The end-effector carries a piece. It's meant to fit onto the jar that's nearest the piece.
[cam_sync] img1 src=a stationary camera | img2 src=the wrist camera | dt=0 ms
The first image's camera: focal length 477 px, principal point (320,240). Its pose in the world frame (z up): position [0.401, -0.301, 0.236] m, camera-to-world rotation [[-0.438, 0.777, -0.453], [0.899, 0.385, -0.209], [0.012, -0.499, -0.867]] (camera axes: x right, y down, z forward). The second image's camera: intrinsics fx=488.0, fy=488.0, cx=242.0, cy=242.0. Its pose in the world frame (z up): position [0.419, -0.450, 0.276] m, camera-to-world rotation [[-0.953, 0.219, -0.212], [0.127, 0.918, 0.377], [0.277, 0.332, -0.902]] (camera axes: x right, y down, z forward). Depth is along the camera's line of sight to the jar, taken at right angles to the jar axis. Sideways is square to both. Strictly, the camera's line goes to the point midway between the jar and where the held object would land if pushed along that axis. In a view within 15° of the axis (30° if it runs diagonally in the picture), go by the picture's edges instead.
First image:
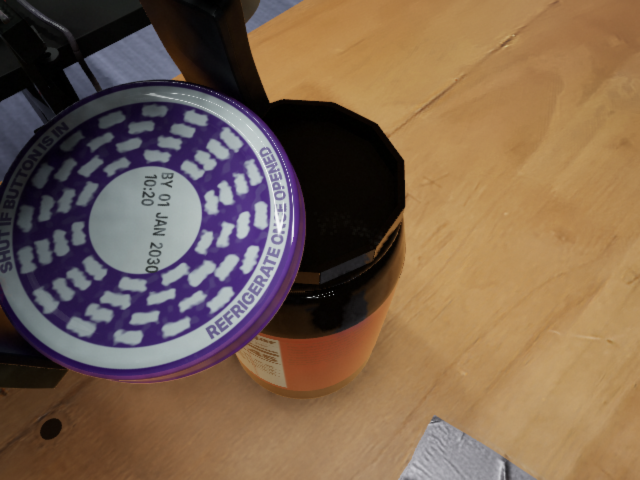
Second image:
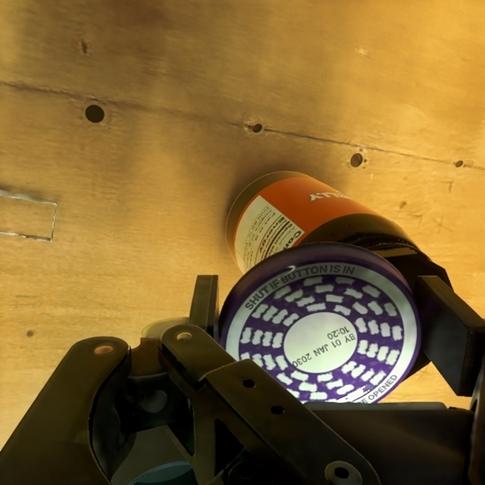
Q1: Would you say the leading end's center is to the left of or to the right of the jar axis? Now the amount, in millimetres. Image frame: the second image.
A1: Left, 20.5 mm
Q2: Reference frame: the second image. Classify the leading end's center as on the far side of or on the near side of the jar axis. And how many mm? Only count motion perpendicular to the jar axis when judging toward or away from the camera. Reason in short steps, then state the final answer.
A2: The second image: leading end at (316,330), jar at (390,324)
The first image: leading end at (157,228), jar at (298,176)
Let g be the gap along the axis, d the offset away from the second image's camera, and s the offset to the right in the second image
s ≈ -20.5 mm
In the second image it looks -16.1 mm out along the axis: 0.69 g + 0.72 d + 0.05 s = -16.1
In the first image it looks -32.3 mm across the axis (right is positive): 1.0 d - 0.1 s = -32.3
Solving: g = 14.0 mm, d = -34.3 mm
=> Near side, 34.3 mm
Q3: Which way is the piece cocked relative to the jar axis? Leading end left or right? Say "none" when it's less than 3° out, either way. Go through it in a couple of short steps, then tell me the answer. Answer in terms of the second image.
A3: Leading end at (316,330)
10 mm back along its center line: (322,349)
If it were straight, that would be at (329,346)
The difference has a component of 7.3 px left
At about 3.12 px/mm, that's 7.3 / 3.12 = 2.3 mm
Its tail end leans asin(2.3 / 10) = 13° that way, so its leading end points right
=> Right
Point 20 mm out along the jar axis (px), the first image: (296,125)
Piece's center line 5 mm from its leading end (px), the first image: (148,221)
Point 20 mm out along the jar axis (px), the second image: (421,351)
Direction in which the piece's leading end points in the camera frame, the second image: [-0.04, -0.43, 0.90]
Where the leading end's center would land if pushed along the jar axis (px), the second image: (300,311)
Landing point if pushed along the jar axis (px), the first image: (173,257)
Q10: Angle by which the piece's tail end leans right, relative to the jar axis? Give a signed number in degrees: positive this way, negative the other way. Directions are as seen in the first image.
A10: -7
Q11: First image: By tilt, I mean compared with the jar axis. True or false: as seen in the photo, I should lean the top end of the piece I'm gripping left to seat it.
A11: False
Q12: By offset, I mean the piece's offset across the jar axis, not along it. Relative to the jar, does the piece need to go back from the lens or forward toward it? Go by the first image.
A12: Back from the lens, 16.0 mm.
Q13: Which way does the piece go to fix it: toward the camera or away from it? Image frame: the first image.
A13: Away from the camera, 16.0 mm.
